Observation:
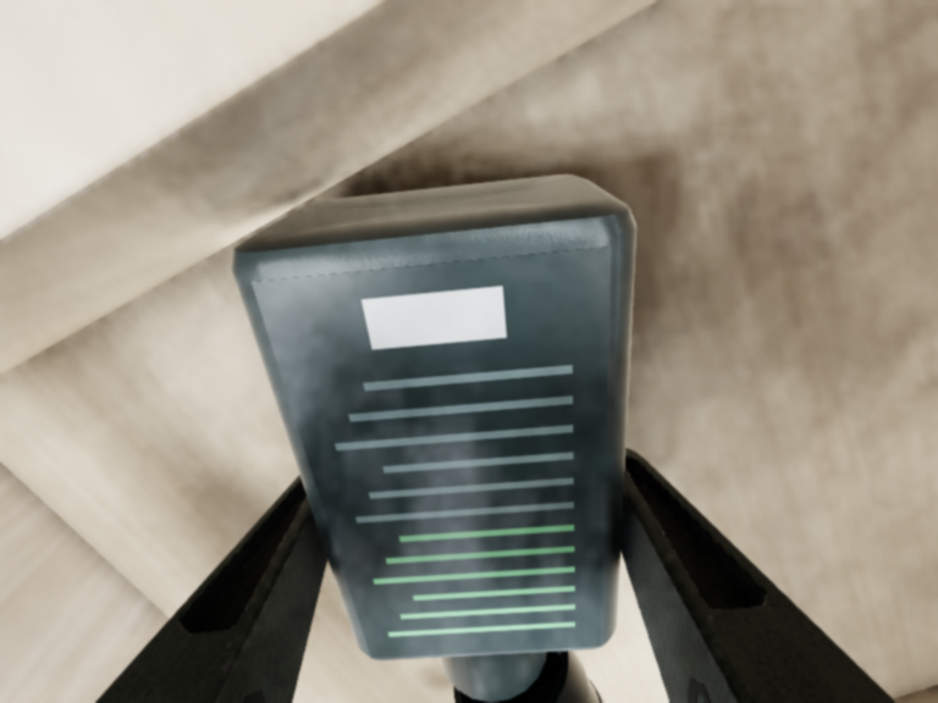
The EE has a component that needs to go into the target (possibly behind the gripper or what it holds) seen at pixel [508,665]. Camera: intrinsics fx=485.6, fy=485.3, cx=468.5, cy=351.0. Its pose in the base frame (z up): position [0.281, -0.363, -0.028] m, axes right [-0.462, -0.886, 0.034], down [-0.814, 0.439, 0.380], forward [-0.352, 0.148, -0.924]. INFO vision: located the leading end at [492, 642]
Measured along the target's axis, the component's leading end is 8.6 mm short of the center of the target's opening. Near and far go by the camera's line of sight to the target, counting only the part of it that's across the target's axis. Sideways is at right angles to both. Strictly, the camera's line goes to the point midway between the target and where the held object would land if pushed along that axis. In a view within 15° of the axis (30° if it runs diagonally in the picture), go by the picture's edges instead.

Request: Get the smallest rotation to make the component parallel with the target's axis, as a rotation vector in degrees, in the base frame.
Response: [0, 4, 21]

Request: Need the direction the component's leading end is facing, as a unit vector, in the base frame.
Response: [-0.93, 0.36, -0.07]

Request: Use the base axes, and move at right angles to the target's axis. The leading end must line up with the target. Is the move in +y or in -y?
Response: -y

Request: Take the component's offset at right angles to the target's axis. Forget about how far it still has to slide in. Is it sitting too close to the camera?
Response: No

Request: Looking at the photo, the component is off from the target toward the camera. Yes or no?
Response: No

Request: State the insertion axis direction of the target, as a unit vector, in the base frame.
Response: [-1.00, 0.00, 0.00]

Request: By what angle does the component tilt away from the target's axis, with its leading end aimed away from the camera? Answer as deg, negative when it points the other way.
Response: 14

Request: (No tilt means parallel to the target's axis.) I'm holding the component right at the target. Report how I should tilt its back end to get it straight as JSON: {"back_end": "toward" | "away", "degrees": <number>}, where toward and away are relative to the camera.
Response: {"back_end": "away", "degrees": 14}

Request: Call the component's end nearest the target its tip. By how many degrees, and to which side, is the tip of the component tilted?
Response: 17° to the left

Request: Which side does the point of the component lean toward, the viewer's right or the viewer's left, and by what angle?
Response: The viewer's left, 17°

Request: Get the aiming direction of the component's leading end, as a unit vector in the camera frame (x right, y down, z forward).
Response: [0.10, 0.89, 0.45]

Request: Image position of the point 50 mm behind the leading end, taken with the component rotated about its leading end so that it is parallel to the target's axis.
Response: [402, 520]

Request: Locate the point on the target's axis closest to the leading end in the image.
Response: [495, 647]

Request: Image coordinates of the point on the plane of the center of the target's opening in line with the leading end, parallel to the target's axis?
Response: [505, 660]

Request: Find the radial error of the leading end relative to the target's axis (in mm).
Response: 1.8 mm
